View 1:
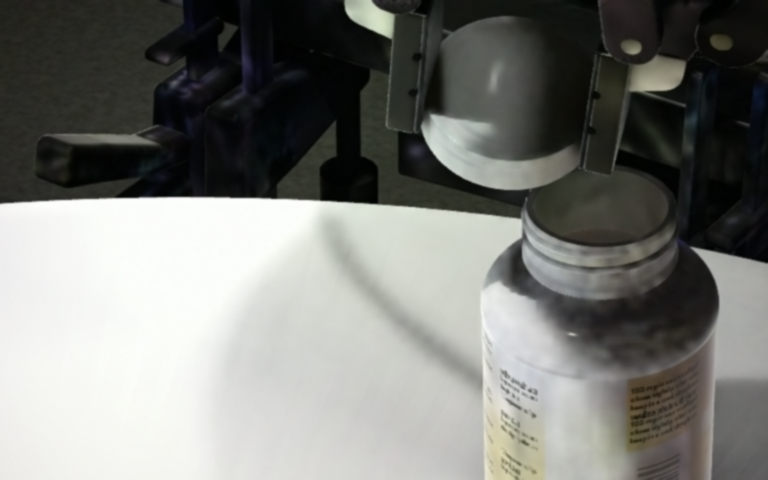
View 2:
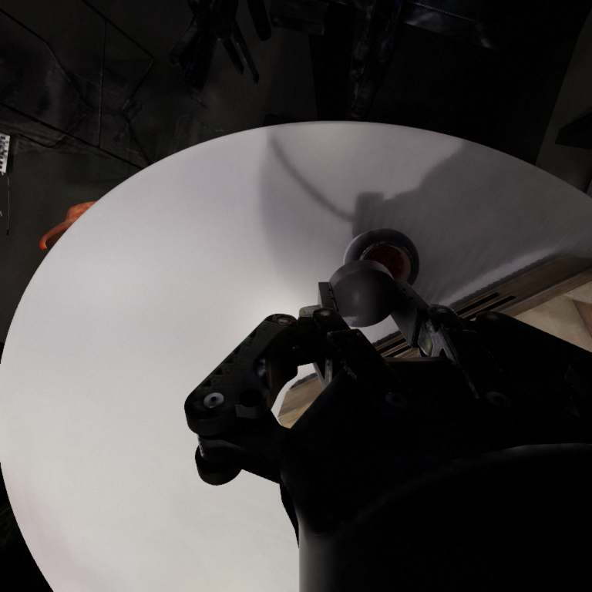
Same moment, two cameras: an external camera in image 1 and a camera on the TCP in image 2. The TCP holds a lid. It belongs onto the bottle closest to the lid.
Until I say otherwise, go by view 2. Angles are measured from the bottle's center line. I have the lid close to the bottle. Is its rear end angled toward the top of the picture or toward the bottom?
Bottom
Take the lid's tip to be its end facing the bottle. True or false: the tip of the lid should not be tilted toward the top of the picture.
True
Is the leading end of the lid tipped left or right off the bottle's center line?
left
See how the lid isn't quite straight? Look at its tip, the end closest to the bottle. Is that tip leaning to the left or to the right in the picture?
Left
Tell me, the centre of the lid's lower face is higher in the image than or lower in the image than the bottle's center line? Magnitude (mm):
lower, 10 mm
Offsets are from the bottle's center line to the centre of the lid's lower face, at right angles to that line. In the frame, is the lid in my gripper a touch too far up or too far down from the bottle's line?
down
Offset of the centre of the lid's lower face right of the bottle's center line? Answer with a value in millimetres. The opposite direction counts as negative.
-19
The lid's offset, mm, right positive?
-19 mm
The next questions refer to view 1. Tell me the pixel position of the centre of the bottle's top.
(600, 204)
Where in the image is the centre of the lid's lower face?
(508, 115)
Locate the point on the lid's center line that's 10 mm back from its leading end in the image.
(511, 89)
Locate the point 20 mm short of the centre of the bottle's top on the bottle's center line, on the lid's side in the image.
(601, 131)
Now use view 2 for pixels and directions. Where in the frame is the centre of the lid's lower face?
(359, 290)
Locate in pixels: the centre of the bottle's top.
(386, 268)
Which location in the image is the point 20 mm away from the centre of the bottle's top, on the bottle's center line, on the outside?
(391, 271)
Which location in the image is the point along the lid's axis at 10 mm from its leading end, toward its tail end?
(363, 299)
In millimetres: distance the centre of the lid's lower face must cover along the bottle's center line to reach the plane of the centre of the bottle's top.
28 mm
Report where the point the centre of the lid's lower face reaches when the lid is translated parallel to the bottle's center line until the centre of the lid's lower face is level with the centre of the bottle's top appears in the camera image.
(356, 283)
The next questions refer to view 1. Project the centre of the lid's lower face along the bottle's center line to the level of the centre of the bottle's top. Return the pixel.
(510, 221)
